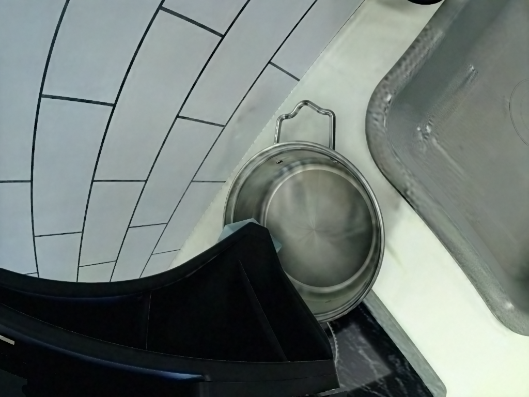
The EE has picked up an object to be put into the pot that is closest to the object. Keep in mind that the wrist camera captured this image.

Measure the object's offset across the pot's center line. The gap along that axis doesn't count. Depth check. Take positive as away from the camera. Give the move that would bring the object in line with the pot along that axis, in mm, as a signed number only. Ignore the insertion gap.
-20.4

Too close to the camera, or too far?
Too far.

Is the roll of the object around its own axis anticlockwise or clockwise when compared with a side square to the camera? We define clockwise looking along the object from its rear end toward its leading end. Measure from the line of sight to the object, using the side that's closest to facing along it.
Anticlockwise
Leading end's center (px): (257, 246)
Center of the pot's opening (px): (288, 236)
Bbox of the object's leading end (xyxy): [235, 216, 283, 274]
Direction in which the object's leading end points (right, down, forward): [0.56, -0.10, 0.82]
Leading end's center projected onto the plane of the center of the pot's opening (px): (260, 245)
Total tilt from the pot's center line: 5°
